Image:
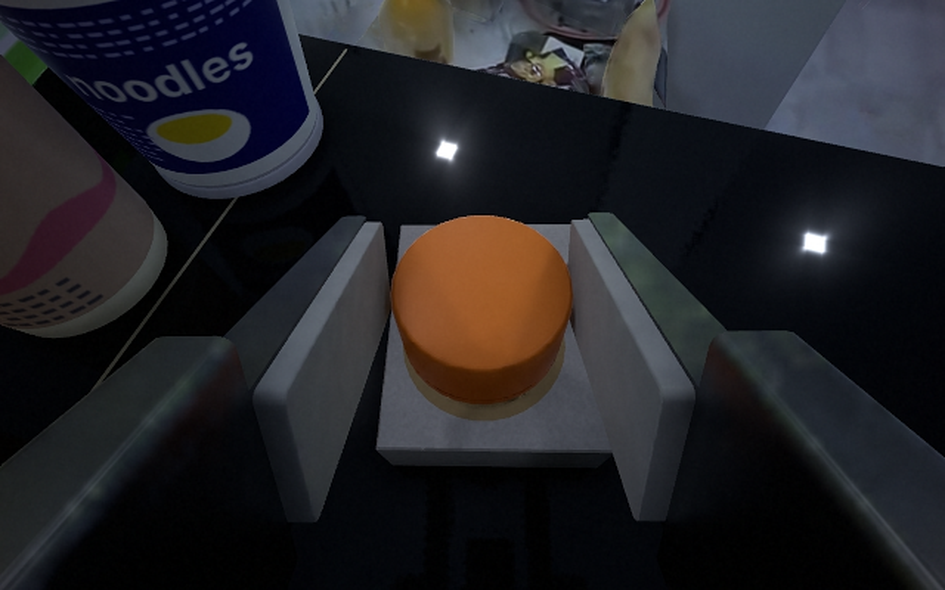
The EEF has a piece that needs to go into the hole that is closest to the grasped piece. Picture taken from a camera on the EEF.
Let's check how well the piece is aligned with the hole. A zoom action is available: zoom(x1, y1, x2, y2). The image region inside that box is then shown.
zoom(270, 240, 620, 590)
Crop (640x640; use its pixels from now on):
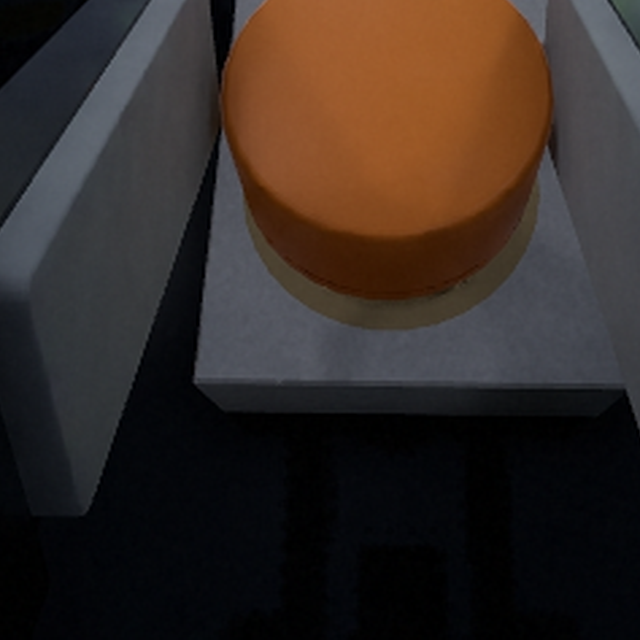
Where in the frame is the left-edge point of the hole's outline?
(266, 187)
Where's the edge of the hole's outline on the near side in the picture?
(395, 306)
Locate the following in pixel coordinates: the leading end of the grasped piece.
(387, 159)
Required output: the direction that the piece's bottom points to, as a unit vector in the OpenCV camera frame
[0.02, 0.48, 0.87]
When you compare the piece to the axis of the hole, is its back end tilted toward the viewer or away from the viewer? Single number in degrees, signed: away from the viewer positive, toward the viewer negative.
0
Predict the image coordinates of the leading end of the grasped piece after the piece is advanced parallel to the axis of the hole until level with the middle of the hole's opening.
(390, 251)
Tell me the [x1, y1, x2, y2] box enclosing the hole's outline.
[266, 75, 514, 305]
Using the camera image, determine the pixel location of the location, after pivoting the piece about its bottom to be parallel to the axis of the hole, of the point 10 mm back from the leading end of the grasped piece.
(385, 119)
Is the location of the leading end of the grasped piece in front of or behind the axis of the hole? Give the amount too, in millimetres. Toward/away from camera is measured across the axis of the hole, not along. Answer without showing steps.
10.7 mm in front
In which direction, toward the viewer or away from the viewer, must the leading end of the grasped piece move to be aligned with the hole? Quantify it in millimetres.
10.7 mm away
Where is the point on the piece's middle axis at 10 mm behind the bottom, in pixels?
(386, 118)
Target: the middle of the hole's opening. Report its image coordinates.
(390, 182)
